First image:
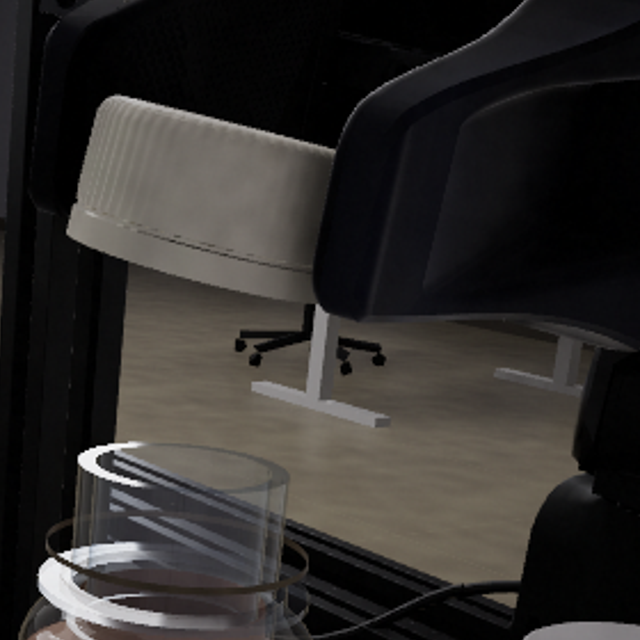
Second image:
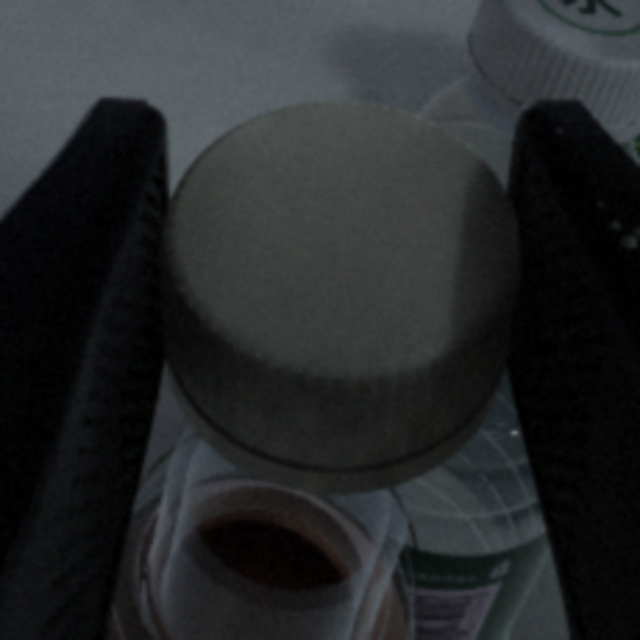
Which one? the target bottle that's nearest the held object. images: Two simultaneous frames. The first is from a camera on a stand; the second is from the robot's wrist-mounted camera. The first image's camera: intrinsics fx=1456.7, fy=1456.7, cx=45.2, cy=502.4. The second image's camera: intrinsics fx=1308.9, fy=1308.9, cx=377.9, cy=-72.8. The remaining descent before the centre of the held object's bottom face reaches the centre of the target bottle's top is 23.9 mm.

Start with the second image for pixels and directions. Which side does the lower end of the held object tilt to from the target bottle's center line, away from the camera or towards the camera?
away

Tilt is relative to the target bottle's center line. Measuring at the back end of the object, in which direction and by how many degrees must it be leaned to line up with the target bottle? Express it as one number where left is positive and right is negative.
-8°

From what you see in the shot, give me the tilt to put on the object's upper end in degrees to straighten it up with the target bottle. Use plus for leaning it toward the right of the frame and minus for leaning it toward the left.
8°
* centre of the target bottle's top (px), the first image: (183, 466)
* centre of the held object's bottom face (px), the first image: (199, 265)
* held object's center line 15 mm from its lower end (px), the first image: (235, 134)
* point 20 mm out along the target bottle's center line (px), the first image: (198, 299)
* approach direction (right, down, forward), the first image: [-0.06, 0.96, 0.26]
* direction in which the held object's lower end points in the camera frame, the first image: [-0.24, 0.93, 0.28]
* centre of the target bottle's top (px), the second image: (290, 490)
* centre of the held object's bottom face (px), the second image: (336, 333)
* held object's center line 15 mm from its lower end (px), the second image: (342, 226)
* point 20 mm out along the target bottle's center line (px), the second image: (327, 363)
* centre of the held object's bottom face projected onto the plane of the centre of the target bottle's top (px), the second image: (291, 488)
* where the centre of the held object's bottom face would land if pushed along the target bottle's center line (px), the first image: (181, 466)

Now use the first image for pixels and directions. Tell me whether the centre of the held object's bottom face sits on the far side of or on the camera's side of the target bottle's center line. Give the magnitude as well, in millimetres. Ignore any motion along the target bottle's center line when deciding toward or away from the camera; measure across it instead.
0 mm
